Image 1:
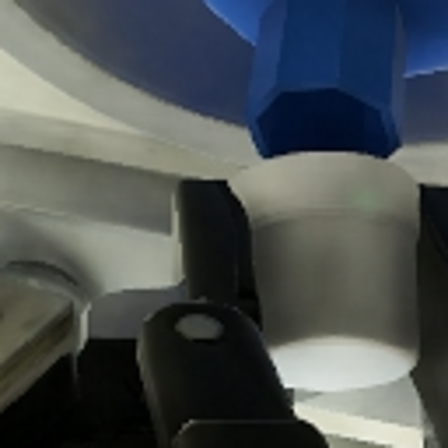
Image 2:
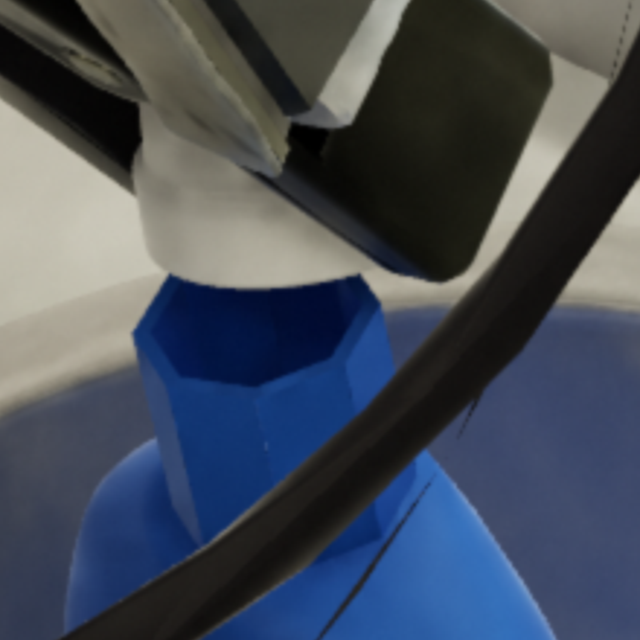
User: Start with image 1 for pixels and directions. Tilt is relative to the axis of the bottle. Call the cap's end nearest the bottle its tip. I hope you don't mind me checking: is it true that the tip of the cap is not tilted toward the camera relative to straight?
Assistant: No
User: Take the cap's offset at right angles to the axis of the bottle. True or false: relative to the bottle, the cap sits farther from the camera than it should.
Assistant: True
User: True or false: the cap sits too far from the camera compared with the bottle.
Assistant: True
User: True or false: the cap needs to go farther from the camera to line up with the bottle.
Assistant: False
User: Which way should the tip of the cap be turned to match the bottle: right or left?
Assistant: Right
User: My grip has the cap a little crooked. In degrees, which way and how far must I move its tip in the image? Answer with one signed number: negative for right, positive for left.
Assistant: -9°
